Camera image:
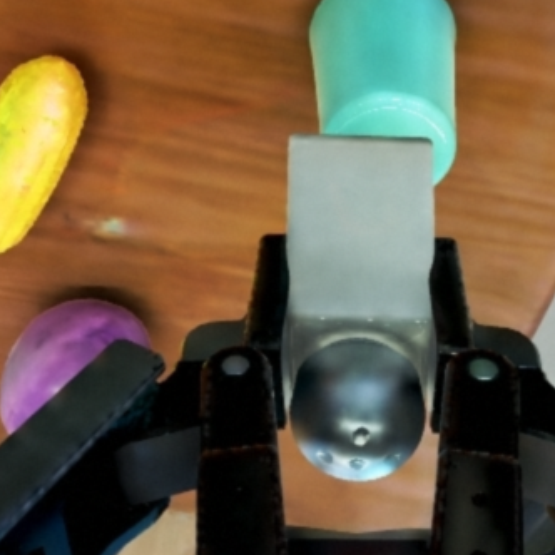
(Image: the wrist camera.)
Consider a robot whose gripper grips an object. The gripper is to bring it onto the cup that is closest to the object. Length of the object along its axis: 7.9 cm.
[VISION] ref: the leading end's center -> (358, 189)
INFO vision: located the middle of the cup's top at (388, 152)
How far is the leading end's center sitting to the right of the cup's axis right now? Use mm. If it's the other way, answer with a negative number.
-8.4
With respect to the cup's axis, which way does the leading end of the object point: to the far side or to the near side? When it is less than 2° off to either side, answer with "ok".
ok
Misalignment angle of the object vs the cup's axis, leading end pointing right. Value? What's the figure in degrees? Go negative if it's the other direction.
0
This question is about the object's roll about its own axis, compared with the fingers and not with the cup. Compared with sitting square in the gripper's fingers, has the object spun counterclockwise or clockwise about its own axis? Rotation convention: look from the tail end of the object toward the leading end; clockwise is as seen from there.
Clockwise
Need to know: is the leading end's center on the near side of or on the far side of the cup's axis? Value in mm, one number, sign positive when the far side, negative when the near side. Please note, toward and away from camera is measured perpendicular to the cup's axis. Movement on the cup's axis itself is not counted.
-8.4
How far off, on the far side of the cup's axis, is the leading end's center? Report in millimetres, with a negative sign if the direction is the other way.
-8.4
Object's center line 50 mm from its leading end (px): (357, 340)
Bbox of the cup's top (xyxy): [322, 96, 455, 203]
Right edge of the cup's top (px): (455, 150)
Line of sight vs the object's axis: 38°
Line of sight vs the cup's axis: 37°
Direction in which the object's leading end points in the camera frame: [0.03, -0.57, 0.82]
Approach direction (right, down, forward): [0.02, -0.58, 0.81]
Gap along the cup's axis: 26.8 mm
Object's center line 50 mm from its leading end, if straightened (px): (359, 343)
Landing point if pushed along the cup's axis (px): (357, 128)
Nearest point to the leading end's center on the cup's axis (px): (392, 214)
